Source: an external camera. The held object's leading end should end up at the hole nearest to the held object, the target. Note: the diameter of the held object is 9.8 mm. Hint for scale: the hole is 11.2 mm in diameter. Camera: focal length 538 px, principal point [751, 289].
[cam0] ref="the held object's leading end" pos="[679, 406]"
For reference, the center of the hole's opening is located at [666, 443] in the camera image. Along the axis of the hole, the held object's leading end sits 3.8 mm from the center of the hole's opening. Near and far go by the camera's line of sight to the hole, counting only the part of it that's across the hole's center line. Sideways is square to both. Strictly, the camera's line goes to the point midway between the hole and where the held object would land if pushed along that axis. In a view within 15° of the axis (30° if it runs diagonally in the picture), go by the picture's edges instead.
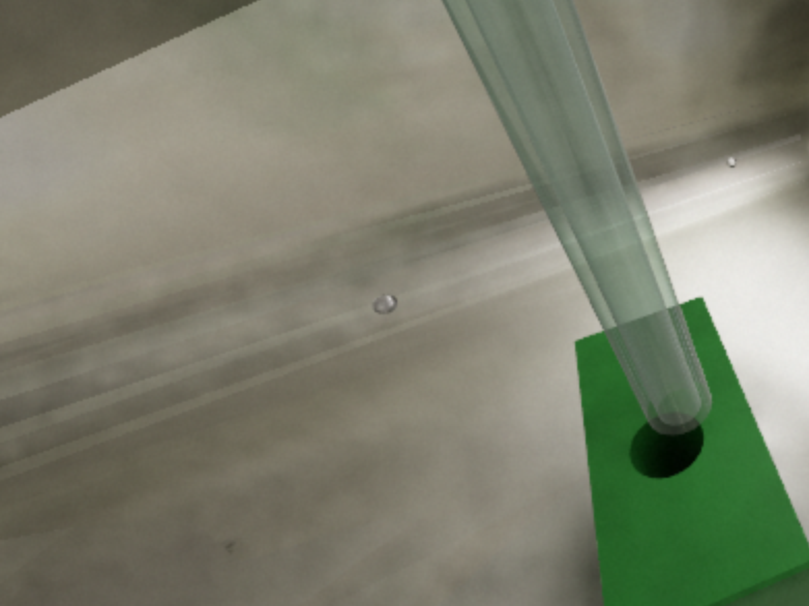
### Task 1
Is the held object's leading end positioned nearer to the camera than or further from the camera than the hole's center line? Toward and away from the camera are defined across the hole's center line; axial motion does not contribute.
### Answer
further

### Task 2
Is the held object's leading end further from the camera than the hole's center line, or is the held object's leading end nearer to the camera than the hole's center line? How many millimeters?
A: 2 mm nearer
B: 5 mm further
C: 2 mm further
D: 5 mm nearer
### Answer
C

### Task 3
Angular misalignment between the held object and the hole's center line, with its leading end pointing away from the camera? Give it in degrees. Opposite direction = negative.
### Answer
0

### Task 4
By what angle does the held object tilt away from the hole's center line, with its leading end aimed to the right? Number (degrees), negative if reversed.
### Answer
0

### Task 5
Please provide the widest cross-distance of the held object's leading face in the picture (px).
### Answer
68 px

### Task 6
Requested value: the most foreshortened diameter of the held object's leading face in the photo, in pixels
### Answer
51 px

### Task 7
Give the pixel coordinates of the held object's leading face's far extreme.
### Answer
[668, 384]

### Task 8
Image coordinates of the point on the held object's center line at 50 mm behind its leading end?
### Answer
[535, 61]

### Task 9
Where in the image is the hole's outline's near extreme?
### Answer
[679, 473]

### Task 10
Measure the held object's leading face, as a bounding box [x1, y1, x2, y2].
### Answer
[646, 380, 711, 435]

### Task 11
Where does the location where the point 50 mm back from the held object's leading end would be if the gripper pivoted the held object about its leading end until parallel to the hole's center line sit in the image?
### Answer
[535, 62]

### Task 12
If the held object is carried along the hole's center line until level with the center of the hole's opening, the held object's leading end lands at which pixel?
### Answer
[685, 421]

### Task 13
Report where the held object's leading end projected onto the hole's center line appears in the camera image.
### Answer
[659, 428]

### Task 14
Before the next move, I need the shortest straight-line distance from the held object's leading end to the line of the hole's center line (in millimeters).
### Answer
4 mm

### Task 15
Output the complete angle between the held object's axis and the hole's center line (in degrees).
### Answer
0 degrees
